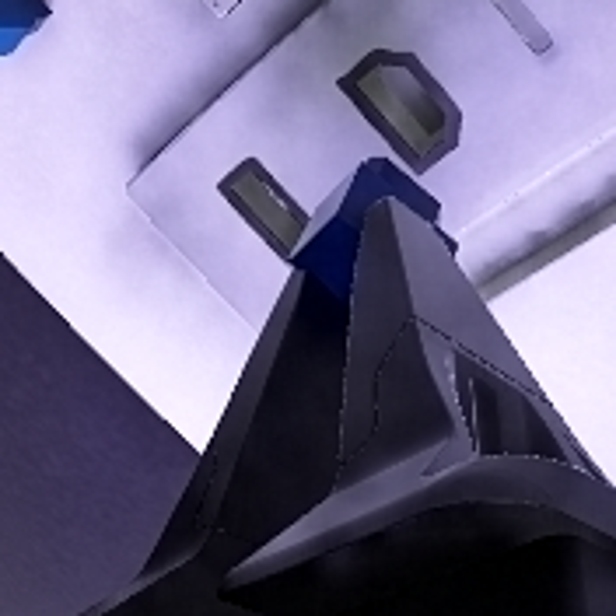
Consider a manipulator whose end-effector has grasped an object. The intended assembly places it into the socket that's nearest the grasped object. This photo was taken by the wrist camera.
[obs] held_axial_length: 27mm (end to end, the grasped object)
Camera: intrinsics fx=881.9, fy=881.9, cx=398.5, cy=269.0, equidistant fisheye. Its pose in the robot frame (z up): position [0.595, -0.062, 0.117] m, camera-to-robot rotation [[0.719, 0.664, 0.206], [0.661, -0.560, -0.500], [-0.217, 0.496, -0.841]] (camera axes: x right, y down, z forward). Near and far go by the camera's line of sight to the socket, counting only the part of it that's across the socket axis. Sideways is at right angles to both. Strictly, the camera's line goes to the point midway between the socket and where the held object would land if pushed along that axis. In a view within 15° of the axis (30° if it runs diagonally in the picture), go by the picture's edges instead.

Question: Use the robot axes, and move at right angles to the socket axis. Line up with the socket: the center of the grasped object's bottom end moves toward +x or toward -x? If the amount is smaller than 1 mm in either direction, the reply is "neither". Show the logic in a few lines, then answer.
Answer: Move to the right ≈ -6.7 mm, along [0.96, 0.27, 0.00]
Move further from the camera ≈ -8.6 mm, along [0.27, -0.96, 0.00]
x: -6.7 × 0.96 + -8.6 × 0.27 = -8.8 mm
Answer: -x
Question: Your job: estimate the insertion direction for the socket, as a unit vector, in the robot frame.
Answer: [0.00, 0.00, -1.00]
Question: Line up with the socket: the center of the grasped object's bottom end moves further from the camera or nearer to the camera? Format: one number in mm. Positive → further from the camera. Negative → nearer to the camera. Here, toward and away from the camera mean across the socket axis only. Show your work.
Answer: Leading end at (399, 194), socket at (405, 106)
Gap along the axis ≈ 14.7 mm
Pushed straight in, it lands at (416, 161)
Its miss has a component of 42.0 px further from the camera
Scale that way ≈ 4.91 px/mm
Offset = 42.0 / 4.91 = 8.6 mm
Answer: -8.6
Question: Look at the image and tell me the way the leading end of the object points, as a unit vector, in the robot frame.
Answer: [-0.07, 0.03, -1.00]
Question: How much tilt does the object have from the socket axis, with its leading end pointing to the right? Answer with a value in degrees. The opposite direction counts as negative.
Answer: -3
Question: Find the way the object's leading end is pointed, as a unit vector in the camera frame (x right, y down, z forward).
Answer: [0.19, -0.56, 0.81]
